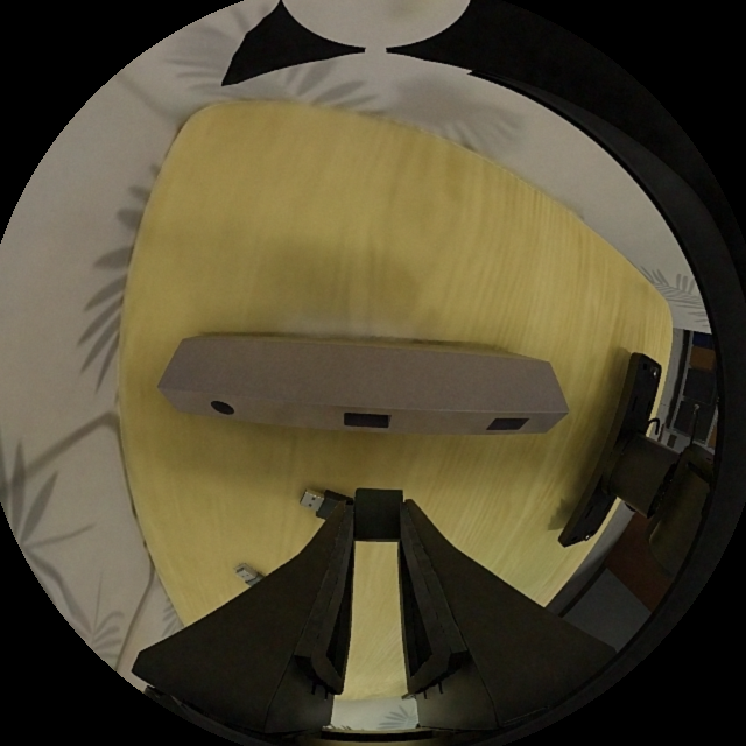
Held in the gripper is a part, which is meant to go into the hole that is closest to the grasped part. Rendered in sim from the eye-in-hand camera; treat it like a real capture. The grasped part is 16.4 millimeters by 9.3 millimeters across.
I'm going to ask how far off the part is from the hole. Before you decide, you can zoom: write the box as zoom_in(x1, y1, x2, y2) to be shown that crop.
zoom_in(270, 370, 470, 570)
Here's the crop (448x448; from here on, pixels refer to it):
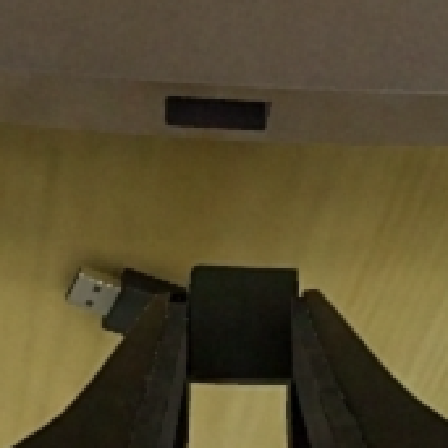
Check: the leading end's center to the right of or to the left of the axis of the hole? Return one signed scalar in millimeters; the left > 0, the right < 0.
-4.6
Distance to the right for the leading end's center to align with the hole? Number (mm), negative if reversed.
-4.6
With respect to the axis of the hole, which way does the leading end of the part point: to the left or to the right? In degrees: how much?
Left, 1°
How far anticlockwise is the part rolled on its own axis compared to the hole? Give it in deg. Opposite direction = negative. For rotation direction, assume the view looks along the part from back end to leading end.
-5
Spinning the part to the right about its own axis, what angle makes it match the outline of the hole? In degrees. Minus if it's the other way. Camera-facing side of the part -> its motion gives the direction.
-5
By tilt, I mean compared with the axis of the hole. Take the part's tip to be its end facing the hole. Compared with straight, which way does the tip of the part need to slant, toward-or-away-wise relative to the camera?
Toward the camera
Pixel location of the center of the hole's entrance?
[216, 114]
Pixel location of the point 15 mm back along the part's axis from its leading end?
[240, 365]
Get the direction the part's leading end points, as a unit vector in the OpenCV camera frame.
[0.01, -0.74, 0.68]
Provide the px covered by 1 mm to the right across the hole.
5.7
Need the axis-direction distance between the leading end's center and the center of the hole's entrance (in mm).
28.8 mm
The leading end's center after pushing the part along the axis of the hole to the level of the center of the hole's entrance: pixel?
[243, 115]
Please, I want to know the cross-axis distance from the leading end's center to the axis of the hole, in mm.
4.6 mm
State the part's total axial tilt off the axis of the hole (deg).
5°
